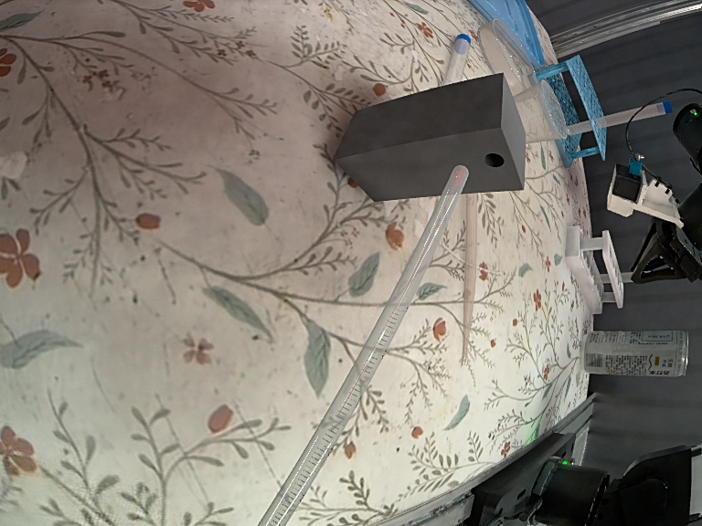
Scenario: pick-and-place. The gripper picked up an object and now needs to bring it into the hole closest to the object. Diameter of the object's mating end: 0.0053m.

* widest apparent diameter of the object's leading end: 14 px
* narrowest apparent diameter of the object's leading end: 10 px
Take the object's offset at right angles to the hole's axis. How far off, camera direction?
3 mm too far from the camera.
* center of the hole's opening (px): (494, 160)
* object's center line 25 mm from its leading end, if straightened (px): (449, 232)
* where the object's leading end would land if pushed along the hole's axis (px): (464, 161)
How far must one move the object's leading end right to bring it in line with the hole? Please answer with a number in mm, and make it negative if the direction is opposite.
+10
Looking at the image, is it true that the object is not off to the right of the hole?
Yes
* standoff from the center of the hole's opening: 3 mm
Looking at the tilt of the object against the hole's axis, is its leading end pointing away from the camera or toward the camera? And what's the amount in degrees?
9.8 degrees away
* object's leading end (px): (462, 168)
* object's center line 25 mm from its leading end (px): (438, 221)
